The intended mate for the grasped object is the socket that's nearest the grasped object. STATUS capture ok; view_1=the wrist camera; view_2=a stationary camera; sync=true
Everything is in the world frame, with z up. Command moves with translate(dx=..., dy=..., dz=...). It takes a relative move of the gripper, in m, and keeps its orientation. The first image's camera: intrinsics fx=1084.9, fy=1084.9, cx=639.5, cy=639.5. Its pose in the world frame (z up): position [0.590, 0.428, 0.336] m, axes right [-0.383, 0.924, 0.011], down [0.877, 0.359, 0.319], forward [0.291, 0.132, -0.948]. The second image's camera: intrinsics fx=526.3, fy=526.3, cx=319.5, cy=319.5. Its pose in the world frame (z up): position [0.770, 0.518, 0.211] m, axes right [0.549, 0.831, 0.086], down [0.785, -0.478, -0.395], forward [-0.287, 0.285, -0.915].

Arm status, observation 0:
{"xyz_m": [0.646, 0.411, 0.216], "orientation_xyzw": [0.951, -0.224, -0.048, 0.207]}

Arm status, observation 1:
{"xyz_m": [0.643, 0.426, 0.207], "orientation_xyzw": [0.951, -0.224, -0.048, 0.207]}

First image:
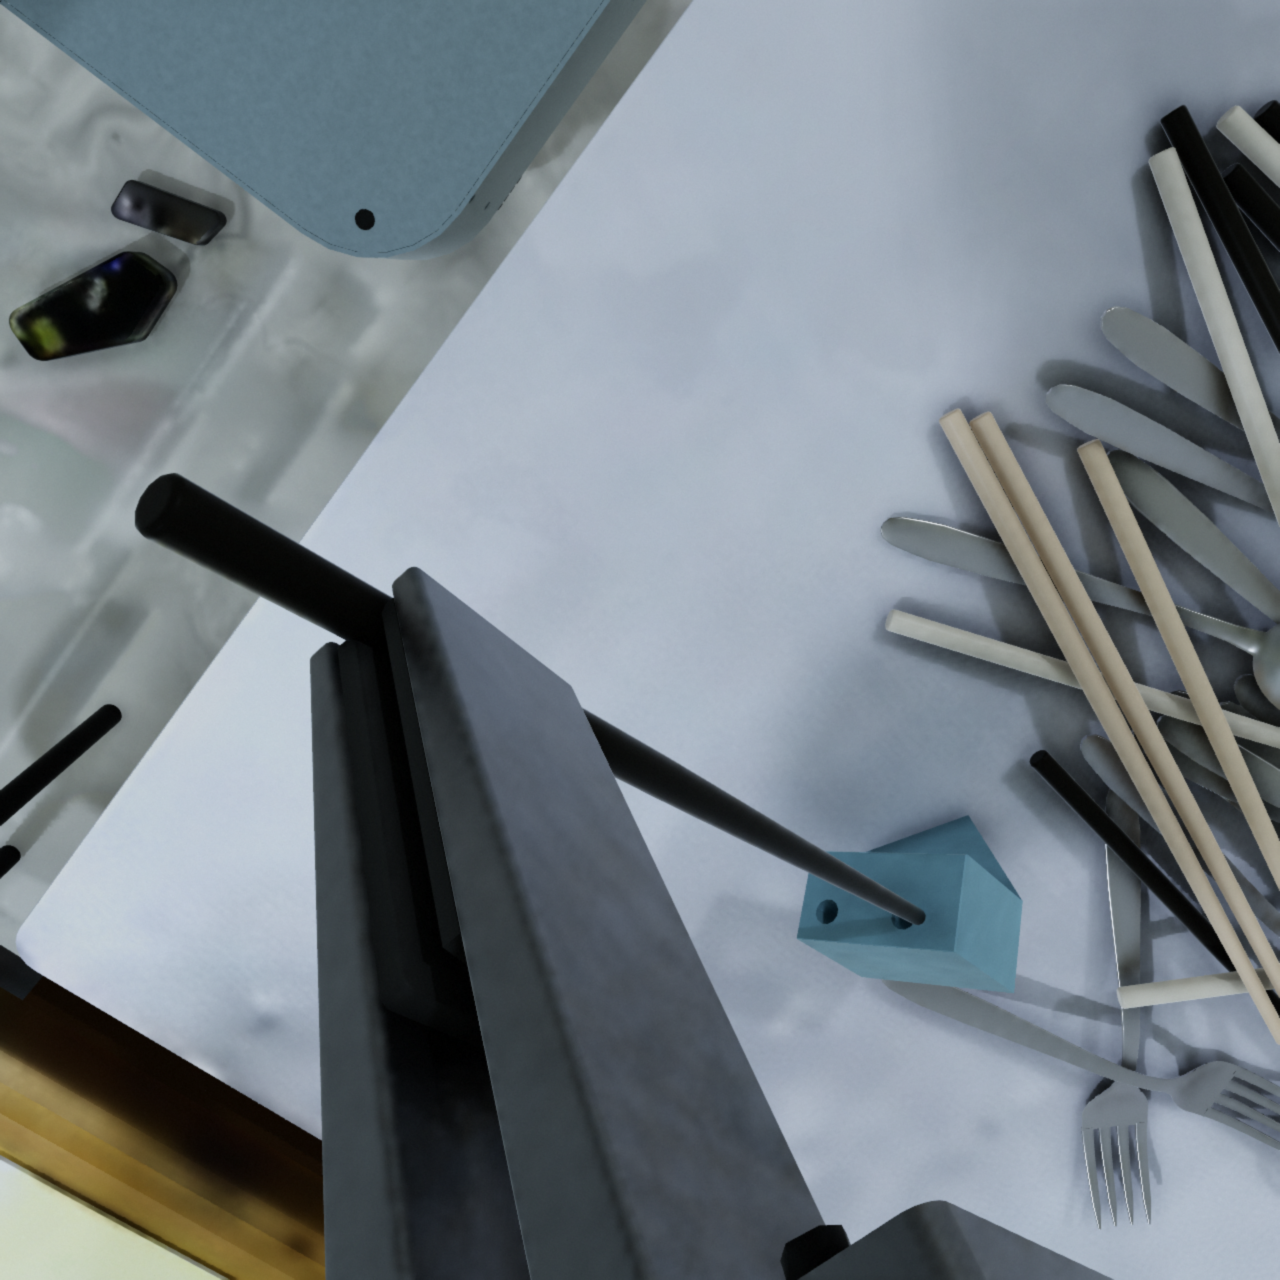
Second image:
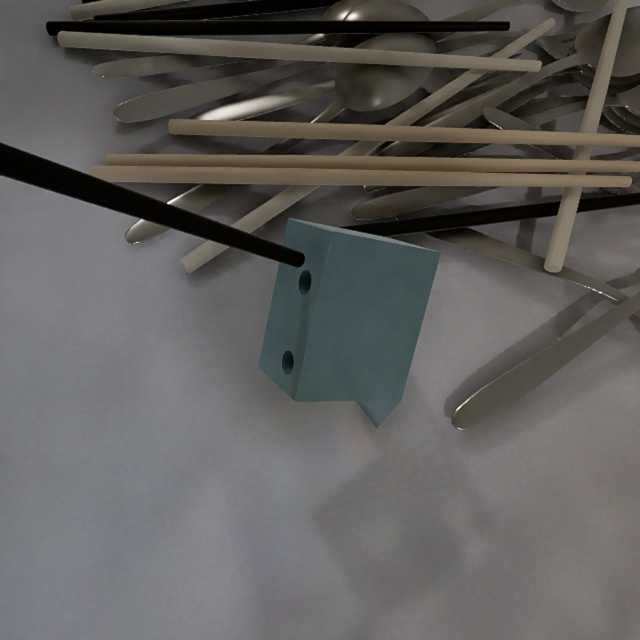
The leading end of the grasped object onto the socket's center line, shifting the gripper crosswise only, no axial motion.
translate(dx=0.003, dy=-0.004, dz=-0.004)
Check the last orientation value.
[0.951, -0.224, -0.048, 0.207]
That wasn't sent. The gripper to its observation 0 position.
translate(dx=0.003, dy=-0.015, dz=0.009)
